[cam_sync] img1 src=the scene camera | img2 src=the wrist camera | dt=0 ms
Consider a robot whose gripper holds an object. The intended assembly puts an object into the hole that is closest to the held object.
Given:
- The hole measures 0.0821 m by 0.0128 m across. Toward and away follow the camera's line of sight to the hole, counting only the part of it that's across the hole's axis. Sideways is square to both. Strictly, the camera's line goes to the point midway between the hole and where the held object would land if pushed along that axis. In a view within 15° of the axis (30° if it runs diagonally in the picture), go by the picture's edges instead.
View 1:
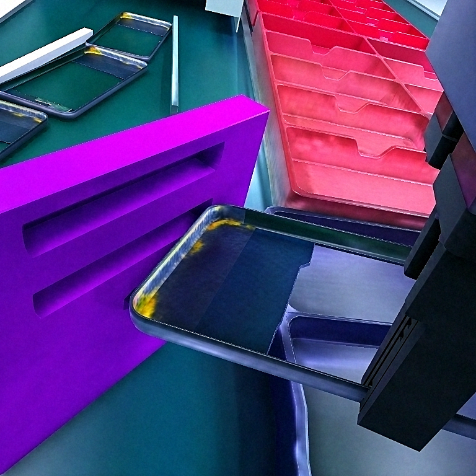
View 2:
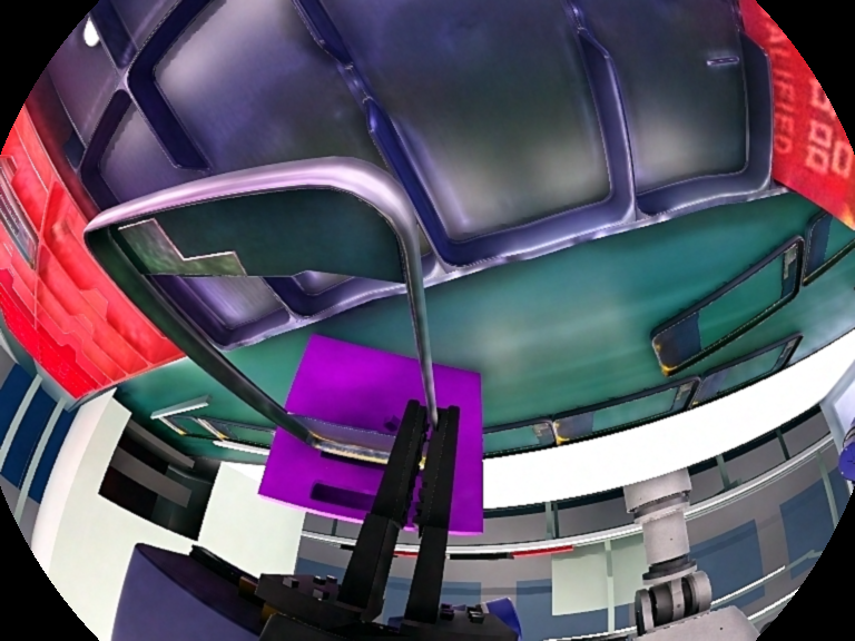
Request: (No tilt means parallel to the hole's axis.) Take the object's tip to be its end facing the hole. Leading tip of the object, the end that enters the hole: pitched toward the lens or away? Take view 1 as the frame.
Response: Toward the lens
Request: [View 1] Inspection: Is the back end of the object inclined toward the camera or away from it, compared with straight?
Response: The back end is inclined 4° away from the camera.
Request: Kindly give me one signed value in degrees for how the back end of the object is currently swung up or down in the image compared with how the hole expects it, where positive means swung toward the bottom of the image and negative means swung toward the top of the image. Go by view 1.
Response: -21°
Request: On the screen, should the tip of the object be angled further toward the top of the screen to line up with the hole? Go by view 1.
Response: Yes
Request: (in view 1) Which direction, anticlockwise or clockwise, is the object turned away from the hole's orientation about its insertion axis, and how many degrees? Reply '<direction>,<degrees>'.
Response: clockwise,4
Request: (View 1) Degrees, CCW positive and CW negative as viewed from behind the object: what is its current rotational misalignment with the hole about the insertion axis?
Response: -4°
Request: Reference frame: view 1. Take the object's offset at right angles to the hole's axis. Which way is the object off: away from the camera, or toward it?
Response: away
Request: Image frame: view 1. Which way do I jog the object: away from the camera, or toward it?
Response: toward
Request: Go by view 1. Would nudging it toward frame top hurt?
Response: Yes
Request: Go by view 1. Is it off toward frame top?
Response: Yes
